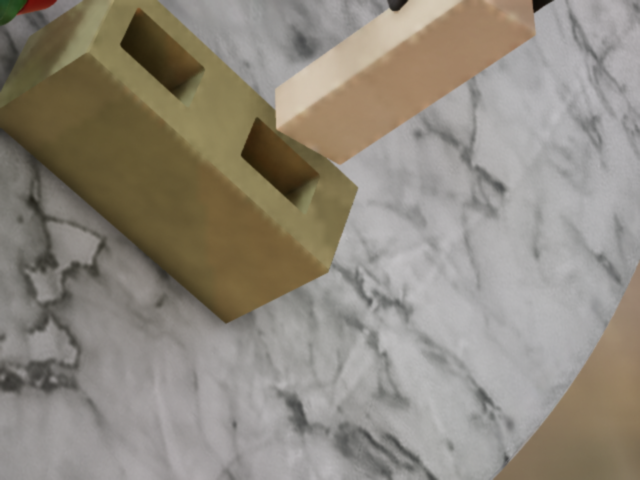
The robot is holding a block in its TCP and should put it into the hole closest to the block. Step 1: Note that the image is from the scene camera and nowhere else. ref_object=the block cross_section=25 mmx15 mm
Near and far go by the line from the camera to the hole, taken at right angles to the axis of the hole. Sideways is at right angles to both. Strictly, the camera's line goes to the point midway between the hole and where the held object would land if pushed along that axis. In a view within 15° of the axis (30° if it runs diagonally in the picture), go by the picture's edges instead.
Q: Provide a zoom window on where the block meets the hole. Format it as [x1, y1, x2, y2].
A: [140, 0, 520, 380]
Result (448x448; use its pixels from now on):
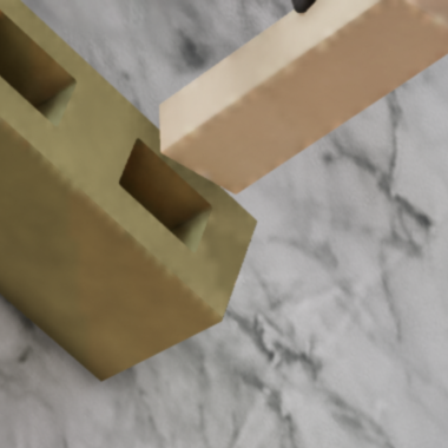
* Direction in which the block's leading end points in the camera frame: [-0.69, 0.44, 0.57]
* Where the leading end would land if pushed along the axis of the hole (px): (162, 169)
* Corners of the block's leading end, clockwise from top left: (157, 104), (233, 147), (235, 196), (159, 153)
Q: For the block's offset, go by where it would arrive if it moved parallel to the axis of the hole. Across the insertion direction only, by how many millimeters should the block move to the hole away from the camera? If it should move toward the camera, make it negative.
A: -3.6 mm
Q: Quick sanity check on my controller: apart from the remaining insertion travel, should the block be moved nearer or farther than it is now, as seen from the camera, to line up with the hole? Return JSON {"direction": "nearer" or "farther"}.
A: {"direction": "nearer"}
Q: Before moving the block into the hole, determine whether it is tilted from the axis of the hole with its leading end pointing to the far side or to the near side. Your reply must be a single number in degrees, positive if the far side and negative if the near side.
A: -5
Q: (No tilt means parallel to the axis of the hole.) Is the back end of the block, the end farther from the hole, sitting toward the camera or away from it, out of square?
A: Away from it
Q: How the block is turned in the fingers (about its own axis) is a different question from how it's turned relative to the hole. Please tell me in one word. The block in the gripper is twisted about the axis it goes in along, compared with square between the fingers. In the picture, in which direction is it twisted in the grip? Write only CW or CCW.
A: CCW
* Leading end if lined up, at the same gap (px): (200, 176)
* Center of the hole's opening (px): (166, 195)
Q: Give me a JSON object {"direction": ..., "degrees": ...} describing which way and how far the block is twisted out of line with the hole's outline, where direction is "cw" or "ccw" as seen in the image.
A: {"direction": "ccw", "degrees": 17}
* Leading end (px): (196, 150)
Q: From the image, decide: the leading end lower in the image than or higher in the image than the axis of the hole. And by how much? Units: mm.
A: Higher, 5.8 mm
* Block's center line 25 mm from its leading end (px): (270, 100)
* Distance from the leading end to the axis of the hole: 6.8 mm
